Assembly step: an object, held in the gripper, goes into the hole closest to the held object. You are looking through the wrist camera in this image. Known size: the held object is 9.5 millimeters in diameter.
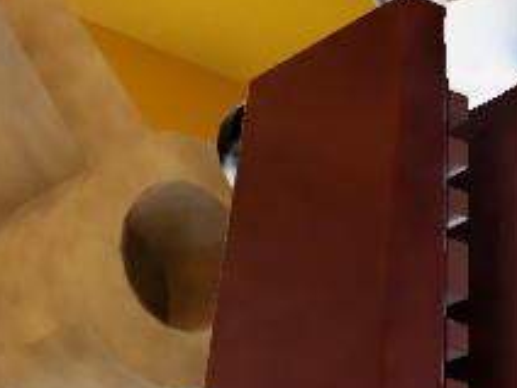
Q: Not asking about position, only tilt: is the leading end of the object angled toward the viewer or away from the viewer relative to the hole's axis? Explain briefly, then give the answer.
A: If it were straight, the object would be seen about 43° from end-on
It's seen about 39° from end-on
Its rear end leans 43 - 39 = 4° toward the viewer, so its leading end points away from the viewer
=> Away

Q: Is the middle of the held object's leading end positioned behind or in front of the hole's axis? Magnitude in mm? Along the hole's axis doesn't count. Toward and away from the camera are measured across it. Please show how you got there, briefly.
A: Leading end at (260, 152), hole at (186, 254)
Gap along the axis ≈ 11.8 mm
Pushed straight in, it lands at (186, 190)
Its miss has a component of 26.6 px away from the viewer
Scale that way ≈ 8.12 px/mm
Offset = 26.6 / 8.12 = 3.3 mm
=> Behind, 3.3 mm
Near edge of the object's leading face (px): (222, 170)
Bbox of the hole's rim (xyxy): [119, 179, 247, 333]
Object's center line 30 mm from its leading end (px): (479, 46)
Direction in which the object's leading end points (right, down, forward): [-0.63, 0.39, 0.67]
